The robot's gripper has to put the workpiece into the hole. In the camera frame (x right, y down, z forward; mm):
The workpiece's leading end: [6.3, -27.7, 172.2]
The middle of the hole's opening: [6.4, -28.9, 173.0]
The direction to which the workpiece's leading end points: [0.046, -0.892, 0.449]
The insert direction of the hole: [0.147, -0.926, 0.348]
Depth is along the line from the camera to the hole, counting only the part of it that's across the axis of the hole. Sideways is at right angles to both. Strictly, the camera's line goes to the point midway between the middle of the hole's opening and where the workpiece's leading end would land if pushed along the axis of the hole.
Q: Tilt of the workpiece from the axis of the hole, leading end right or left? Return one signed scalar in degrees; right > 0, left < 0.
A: -5

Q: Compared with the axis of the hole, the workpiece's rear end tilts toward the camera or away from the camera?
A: Toward

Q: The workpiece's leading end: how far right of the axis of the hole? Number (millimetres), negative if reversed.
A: 0.2
